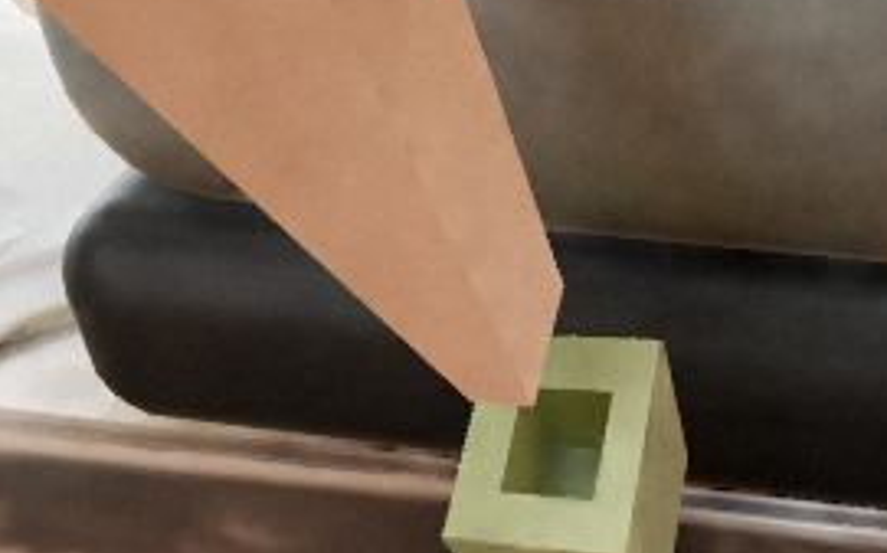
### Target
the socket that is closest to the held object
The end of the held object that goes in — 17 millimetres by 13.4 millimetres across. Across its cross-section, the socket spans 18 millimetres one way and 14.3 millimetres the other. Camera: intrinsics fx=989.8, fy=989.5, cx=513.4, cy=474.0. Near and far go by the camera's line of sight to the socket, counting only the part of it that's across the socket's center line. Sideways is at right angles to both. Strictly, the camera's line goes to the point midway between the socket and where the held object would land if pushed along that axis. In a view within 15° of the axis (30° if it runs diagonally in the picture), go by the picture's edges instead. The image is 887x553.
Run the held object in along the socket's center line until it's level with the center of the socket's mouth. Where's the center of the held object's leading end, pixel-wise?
(561, 440)
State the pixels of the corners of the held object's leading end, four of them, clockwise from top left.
(502, 284), (564, 285), (534, 406), (470, 402)
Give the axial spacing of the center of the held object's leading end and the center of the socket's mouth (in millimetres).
27.2 mm
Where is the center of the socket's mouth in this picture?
(556, 441)
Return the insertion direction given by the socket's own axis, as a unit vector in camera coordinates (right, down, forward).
[0.24, 0.41, 0.88]
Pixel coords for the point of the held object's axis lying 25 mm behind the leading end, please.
(437, 225)
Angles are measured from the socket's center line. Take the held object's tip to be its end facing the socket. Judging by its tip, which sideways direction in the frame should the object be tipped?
Left
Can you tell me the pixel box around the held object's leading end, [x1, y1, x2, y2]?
[470, 284, 564, 406]
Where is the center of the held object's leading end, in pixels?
(518, 343)
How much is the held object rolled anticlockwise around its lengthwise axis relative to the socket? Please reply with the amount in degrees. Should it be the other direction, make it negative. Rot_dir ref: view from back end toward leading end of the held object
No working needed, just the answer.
-3
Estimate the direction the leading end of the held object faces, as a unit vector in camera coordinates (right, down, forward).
[0.34, 0.38, 0.86]
